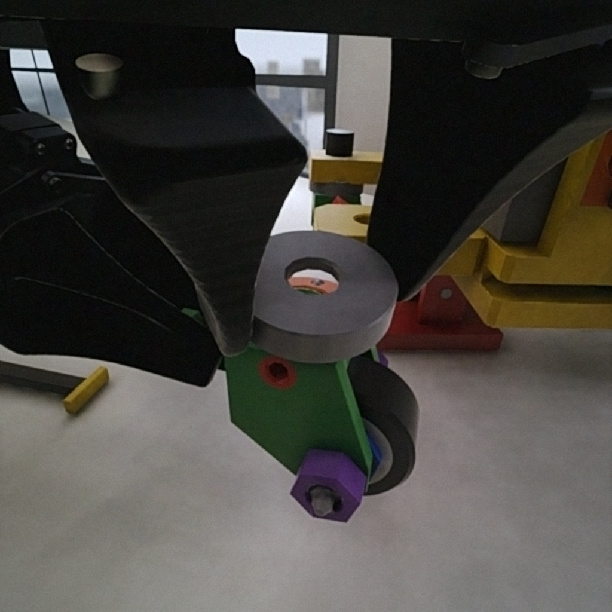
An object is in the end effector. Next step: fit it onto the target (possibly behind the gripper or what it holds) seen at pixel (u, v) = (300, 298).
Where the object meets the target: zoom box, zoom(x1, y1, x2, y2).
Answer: zoom(230, 200, 540, 510)
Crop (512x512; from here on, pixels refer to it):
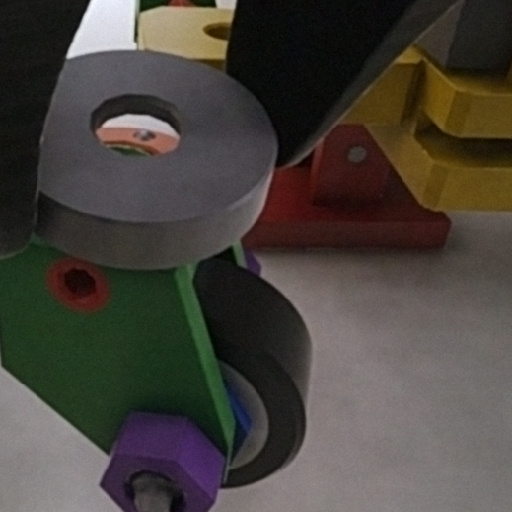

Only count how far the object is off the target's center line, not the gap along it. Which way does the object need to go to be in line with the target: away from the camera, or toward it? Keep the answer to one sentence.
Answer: It needs to go away from the camera.

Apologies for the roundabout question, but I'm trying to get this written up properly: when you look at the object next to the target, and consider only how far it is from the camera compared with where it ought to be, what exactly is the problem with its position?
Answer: It's too close to the camera

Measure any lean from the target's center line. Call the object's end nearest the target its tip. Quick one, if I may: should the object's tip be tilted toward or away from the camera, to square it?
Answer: Toward

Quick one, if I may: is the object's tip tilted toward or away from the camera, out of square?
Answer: Away

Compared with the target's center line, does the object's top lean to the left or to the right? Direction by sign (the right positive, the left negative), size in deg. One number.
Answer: 2

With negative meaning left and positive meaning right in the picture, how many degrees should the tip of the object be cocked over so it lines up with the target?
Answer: 2°

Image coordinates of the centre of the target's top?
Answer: (116, 162)

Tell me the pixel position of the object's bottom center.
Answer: (135, 169)

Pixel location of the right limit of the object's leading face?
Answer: (264, 175)

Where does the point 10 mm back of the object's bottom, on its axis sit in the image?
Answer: (138, 125)

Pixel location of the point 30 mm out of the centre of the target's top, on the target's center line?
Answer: (118, 21)

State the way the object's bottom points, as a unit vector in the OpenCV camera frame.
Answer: [-0.06, 0.73, 0.68]

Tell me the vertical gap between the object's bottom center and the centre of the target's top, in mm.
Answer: 8.7

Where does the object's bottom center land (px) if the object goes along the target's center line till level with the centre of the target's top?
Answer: (133, 210)

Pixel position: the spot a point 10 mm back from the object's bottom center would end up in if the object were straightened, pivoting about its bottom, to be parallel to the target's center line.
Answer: (136, 118)
